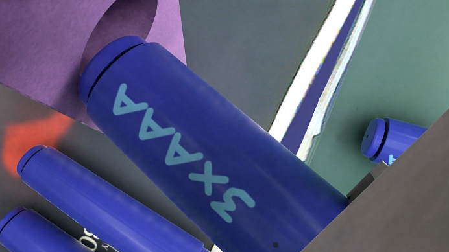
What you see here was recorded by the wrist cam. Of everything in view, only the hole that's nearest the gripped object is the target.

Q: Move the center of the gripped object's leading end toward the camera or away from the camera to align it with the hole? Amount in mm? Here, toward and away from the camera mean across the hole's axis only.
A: 1.0 mm away

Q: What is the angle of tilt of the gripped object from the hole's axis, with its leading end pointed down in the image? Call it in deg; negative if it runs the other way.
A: -6.8

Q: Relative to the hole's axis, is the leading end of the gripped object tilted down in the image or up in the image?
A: Up

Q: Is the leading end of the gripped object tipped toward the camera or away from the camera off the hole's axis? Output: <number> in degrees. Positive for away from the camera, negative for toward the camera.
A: 4.9

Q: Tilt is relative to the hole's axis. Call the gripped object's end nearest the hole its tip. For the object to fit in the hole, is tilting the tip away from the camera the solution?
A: No
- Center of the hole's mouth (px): x=121, y=38
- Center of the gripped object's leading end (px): x=109, y=66
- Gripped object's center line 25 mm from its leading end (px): x=166, y=118
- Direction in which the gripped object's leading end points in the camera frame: [-0.74, -0.66, 0.08]
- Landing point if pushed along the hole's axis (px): x=103, y=62
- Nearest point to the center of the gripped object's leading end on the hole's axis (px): x=127, y=42
